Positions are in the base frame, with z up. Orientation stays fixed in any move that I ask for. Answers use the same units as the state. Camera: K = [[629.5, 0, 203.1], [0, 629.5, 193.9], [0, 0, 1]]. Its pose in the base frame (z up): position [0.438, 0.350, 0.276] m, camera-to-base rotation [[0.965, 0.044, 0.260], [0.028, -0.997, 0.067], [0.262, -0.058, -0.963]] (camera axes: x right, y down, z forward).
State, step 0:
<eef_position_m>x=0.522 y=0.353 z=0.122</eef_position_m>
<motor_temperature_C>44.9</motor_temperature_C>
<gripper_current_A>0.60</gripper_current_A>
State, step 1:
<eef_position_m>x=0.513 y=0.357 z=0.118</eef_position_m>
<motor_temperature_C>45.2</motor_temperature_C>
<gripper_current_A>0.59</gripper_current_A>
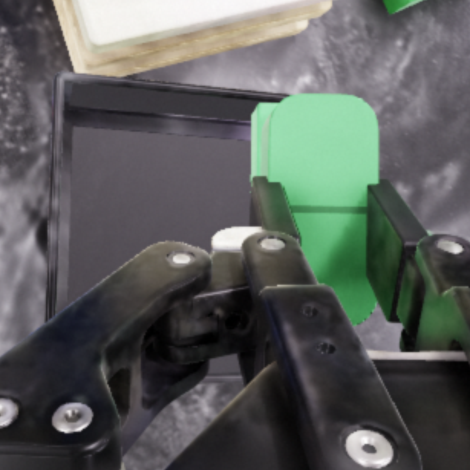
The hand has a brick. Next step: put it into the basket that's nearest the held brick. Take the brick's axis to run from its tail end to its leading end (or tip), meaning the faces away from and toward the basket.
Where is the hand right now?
x=0.513 y=0.357 z=0.118
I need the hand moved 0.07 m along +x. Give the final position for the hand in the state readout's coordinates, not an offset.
x=0.583 y=0.357 z=0.118
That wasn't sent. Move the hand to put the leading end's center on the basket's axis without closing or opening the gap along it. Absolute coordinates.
x=0.493 y=0.350 z=0.118
